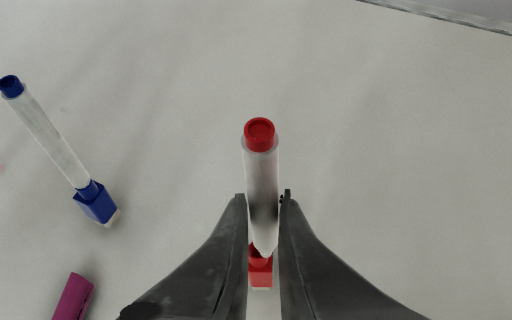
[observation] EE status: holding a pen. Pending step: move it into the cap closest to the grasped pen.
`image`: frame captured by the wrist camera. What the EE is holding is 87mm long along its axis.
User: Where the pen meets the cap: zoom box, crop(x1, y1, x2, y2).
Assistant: crop(200, 220, 300, 320)
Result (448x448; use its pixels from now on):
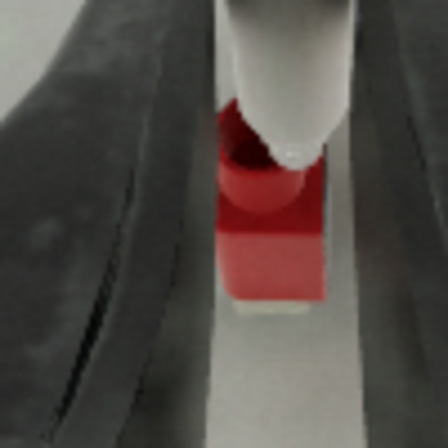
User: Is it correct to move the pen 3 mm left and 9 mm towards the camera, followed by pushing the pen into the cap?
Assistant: Not yet. That move goes the wrong way. Shift the pen 3 mm left and 9 mm away from the camera. Then slide it straight in.
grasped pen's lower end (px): (296, 158)
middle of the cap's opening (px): (257, 133)
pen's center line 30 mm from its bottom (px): (289, 23)
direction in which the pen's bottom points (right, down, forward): [0.04, 0.53, 0.85]
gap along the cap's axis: 16 mm
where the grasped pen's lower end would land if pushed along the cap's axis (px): (301, 219)
